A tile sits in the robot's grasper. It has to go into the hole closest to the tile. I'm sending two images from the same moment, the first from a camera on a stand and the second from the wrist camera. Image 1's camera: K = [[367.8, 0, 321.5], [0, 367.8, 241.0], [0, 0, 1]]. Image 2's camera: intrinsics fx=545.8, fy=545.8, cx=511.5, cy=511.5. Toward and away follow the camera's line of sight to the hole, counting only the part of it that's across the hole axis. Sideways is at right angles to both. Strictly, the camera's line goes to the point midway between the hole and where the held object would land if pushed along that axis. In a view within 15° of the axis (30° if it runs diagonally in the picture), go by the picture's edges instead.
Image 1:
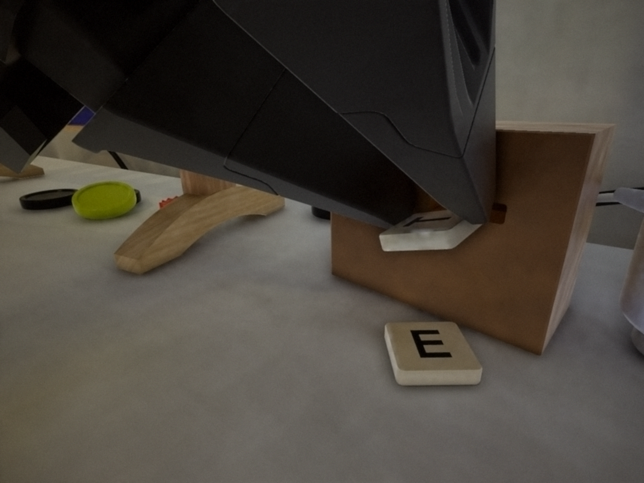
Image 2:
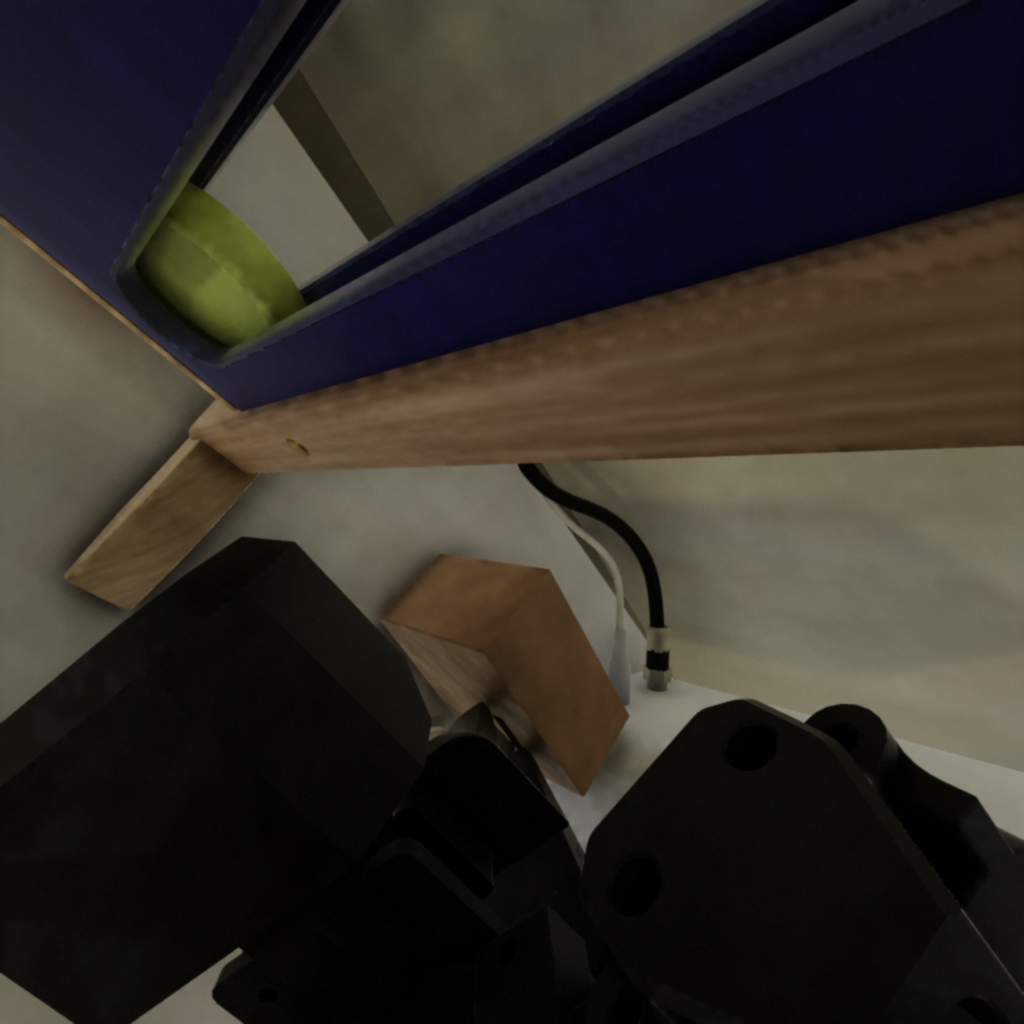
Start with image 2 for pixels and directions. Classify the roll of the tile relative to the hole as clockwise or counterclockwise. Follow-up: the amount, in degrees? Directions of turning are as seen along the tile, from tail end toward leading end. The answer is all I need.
counterclockwise, 17.0°
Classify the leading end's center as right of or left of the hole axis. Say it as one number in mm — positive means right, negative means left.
-5.0
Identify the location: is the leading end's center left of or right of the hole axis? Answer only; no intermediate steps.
left
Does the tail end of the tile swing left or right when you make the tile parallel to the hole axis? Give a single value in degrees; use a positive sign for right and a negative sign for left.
+1.4
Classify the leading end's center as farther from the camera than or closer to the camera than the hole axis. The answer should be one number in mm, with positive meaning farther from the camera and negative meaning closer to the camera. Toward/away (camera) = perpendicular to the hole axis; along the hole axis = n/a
-0.6
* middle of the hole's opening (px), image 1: [465, 207]
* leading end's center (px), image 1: [447, 217]
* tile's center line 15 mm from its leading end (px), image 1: [420, 235]
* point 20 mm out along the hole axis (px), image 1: [428, 226]
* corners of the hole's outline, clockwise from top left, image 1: [430, 191], [507, 204], [504, 225], [429, 210]
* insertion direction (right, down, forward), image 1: [0.68, -0.28, 0.68]
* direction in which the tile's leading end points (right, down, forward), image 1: [0.66, -0.34, 0.67]
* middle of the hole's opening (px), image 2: [509, 734]
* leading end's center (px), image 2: [496, 727]
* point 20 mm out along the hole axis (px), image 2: [472, 788]
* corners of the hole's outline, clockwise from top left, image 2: [491, 713], [502, 718], [528, 754], [517, 749]
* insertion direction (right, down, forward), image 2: [0.58, -0.62, 0.53]
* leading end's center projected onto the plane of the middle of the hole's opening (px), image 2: [498, 724]
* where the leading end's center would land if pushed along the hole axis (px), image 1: [449, 216]
